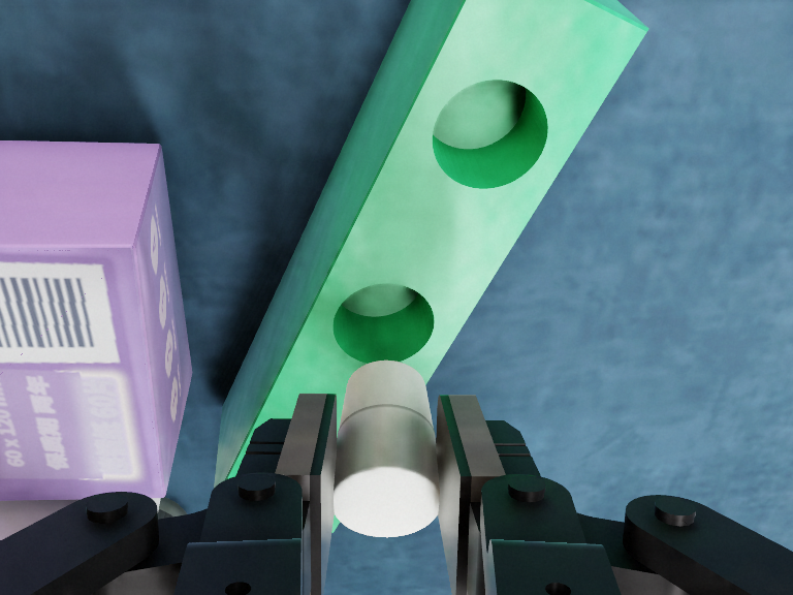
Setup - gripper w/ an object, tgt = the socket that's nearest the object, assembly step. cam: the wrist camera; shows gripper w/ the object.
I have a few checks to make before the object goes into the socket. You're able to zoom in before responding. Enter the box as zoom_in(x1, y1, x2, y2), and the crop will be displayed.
zoom_in(130, 195, 530, 595)
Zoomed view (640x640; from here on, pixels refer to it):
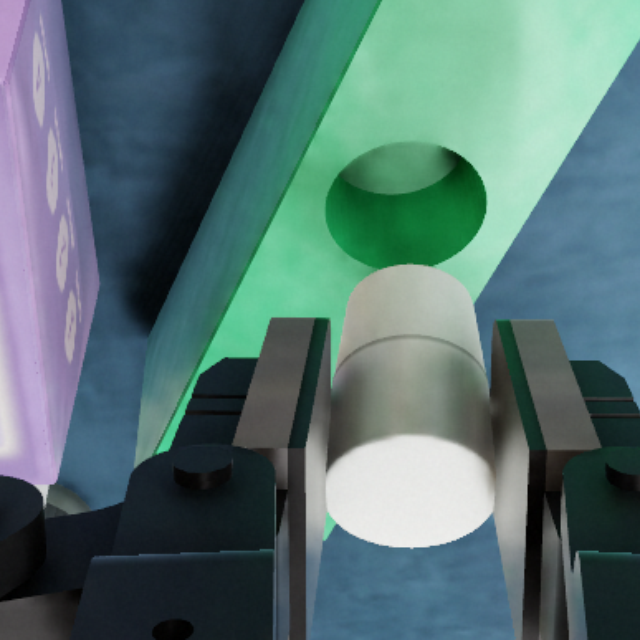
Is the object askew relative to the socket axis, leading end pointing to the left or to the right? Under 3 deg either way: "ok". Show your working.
Leading end at x=410, y=309
30 mm back along its center line: x=410, y=495
If it were straight, that would be at x=434, y=486
The difference has a component of 25.1 px to the left
At about 8.84 px/mm, that's 25.1 / 8.84 = 2.8 mm
Its back end leans asin(2.8 / 30) = 5° that way, so its leading end points to the right
Answer: Right
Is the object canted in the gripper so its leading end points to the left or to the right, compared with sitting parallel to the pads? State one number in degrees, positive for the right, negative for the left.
0
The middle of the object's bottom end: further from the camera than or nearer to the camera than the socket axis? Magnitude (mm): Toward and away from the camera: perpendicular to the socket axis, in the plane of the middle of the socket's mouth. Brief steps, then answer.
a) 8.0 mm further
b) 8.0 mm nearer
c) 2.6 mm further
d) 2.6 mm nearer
Leading end at x=410, y=309, socket at x=406, y=208
Gap along the axis ≈ 11.2 mm
Pushed straight in, it lands at x=402, y=255
Its miss has a component of 45.6 px further from the camera
Scale that way ≈ 5.73 px/mm
Offset = 45.6 / 5.73 = 8.0 mm
Answer: a
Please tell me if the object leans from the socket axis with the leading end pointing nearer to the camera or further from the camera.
Nearer
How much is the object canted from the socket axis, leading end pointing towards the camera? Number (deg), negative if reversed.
2
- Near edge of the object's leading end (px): x=403, y=262
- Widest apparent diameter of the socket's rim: 163 px
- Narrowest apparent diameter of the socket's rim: 128 px
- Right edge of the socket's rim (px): x=487, y=197
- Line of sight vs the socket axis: 38 deg
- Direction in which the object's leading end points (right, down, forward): [-0.01, -0.62, 0.79]
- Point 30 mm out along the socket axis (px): x=429, y=364
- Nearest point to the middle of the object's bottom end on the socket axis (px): x=414, y=261
